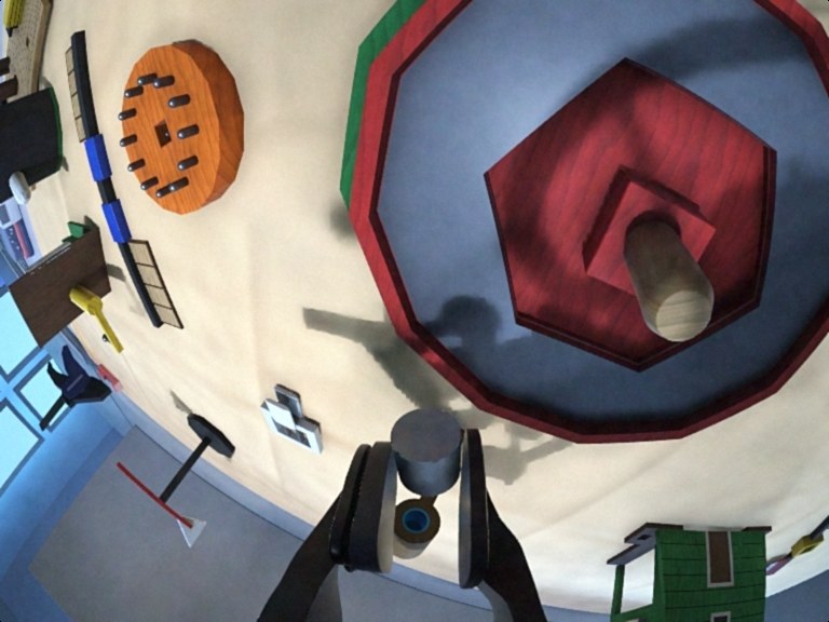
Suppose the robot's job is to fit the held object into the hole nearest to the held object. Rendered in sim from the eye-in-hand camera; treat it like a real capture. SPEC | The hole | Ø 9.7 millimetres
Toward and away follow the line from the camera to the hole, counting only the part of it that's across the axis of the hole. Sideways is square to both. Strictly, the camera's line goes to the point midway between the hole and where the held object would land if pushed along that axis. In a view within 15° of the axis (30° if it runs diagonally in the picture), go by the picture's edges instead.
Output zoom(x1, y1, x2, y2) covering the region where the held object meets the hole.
zoom(370, 420, 500, 550)
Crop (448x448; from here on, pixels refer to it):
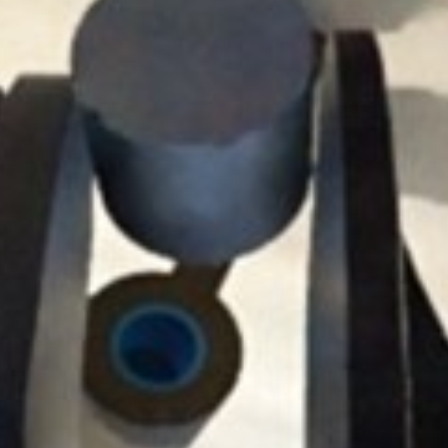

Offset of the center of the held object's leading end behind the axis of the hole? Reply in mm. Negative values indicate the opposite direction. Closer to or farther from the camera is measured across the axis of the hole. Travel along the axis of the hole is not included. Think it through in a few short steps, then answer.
Leading end at [213, 255], hole at [158, 347]
Gap along the axis ≈ 28.8 mm
Pushed straight in, it lands at [172, 334]
Its miss has a component of 17.2 px away from the viewer
Scale that way ≈ 7.39 px/mm
Offset = 17.2 / 7.39 = 2.3 mm
Final answer: 2.3

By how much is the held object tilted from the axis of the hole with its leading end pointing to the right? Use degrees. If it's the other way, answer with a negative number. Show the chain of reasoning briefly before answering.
Leading end at [213, 255]
30 mm back along its center line: [196, 97]
If it were straight, that would be at [274, 130]
The difference has a component of 84.9 px to the left
At about 11.74 px/mm, that's 84.9 / 11.74 = 7.2 mm
Its back end leans asin(7.2 / 30) = 14° that way, so its leading end points to the right
Final answer: 14

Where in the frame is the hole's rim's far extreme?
[174, 315]

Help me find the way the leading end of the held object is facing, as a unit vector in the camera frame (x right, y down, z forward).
[0.08, 0.83, 0.54]

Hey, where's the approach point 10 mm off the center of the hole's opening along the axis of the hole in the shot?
[170, 323]
